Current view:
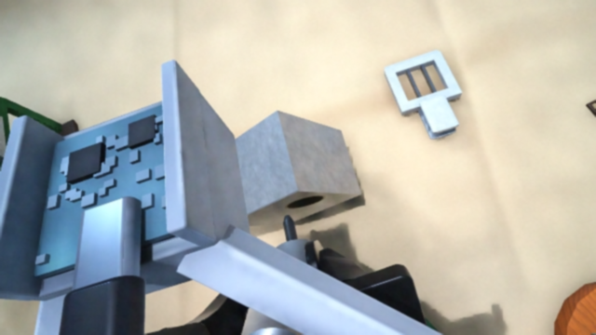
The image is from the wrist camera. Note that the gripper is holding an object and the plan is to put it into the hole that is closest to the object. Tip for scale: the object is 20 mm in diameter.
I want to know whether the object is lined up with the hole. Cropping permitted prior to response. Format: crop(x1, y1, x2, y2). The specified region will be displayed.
crop(210, 150, 370, 310)
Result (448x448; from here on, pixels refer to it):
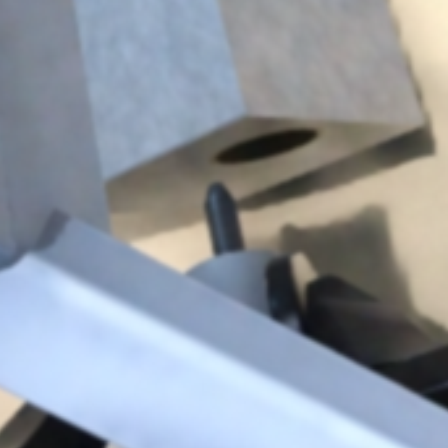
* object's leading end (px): (215, 184)
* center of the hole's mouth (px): (266, 146)
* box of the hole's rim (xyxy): [215, 129, 317, 163]
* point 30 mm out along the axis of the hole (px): (306, 296)
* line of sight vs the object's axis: 66 deg
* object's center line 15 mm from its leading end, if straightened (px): (234, 261)
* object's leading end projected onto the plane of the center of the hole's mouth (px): (208, 156)

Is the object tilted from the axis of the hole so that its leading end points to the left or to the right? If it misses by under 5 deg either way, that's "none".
none

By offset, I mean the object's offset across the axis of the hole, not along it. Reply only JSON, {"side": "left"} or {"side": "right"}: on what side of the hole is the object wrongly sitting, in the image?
{"side": "left"}

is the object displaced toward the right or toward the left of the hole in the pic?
toward the left

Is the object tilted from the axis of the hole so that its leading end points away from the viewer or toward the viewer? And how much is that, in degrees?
13 deg away

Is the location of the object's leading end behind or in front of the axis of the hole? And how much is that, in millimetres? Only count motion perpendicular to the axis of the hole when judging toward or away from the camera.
Hard to tell from this view: somewhere between 7.0 mm in front and 4.0 mm behind. I'd look again from closer, or from another side.
